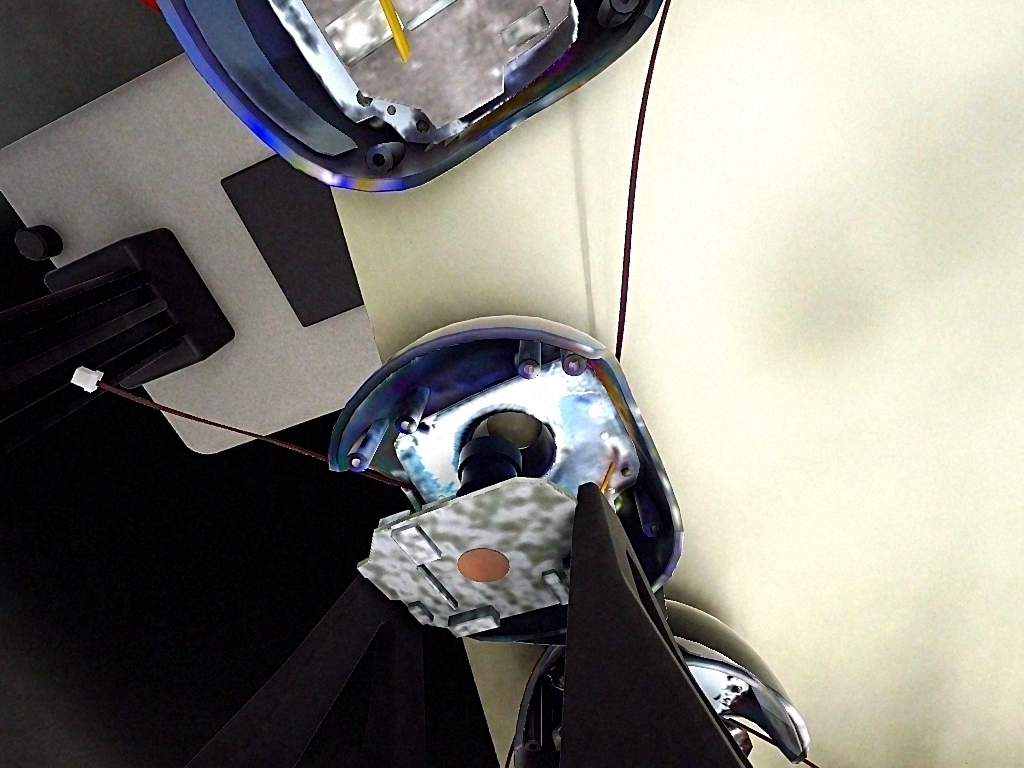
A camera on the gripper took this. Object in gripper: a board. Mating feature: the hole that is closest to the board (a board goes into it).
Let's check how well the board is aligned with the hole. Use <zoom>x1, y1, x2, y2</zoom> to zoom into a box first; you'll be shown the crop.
<zoom>390, 410, 670, 690</zoom>
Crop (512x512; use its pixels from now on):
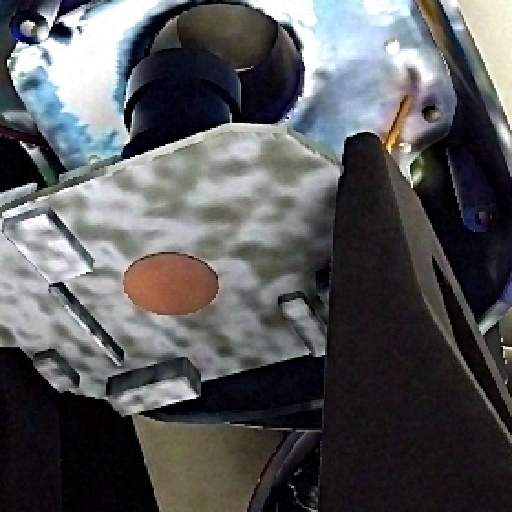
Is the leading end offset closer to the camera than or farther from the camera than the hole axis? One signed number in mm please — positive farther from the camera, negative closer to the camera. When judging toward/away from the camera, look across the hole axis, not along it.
-0.5
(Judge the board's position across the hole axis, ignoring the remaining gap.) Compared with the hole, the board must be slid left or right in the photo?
Right
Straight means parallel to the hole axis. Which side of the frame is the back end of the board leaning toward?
Right
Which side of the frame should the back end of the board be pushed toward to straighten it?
Left
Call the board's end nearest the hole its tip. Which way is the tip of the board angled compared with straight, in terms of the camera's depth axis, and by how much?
Toward the camera, 10°
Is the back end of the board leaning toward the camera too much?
No
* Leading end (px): [184, 88]
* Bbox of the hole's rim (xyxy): [142, 4, 304, 142]
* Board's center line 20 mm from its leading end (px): [177, 195]
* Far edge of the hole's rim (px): [215, 142]
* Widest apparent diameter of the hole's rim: 163 px
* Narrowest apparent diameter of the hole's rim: 137 px
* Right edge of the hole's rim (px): [304, 85]
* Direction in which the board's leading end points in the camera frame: [0.02, -0.57, 0.82]
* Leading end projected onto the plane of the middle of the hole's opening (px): [187, 68]
